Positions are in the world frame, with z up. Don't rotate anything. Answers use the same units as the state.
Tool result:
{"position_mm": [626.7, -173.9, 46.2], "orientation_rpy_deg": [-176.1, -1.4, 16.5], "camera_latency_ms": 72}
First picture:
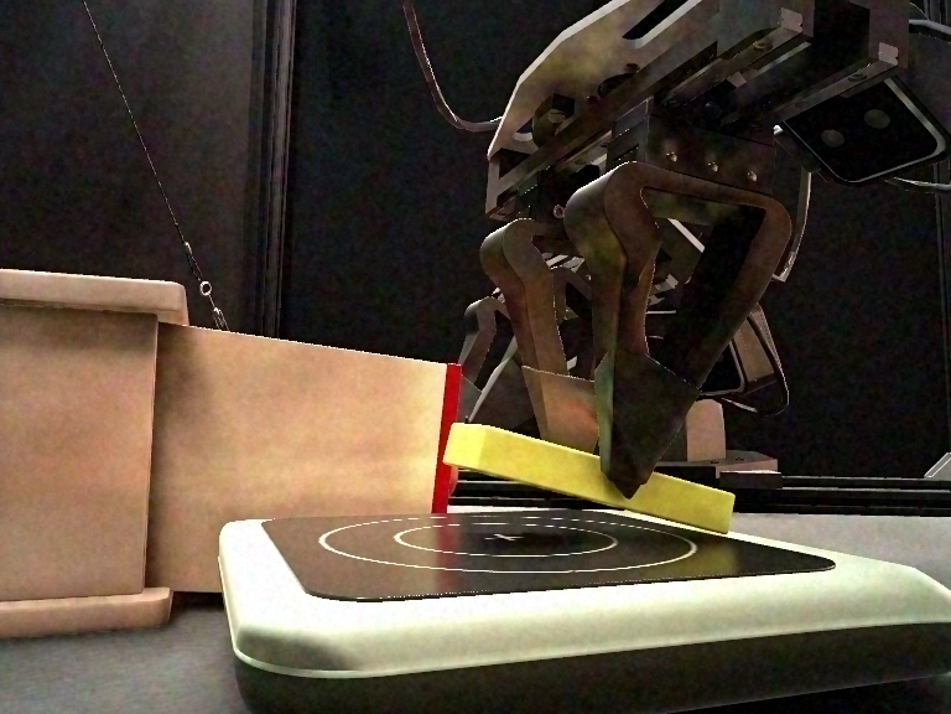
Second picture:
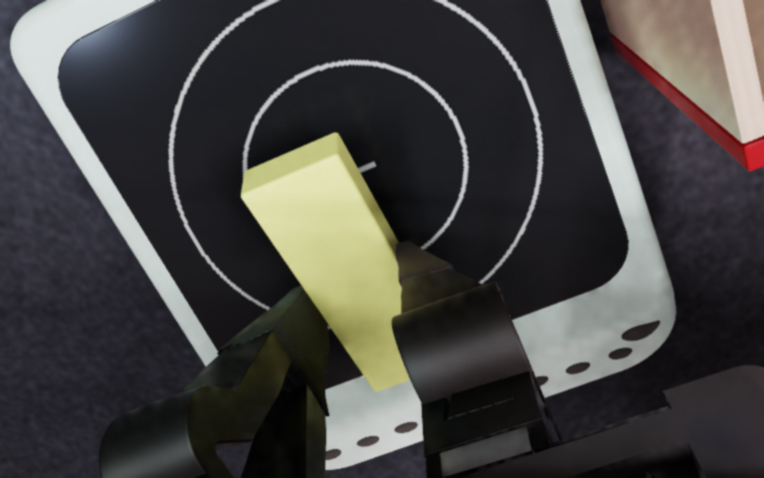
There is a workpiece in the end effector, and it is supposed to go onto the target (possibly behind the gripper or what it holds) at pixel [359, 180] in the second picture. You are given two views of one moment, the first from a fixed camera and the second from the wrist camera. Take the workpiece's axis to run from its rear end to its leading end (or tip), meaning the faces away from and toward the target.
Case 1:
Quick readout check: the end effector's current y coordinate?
-173.9
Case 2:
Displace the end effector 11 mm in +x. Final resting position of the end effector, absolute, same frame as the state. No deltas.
[637.7, -173.9, 46.2]
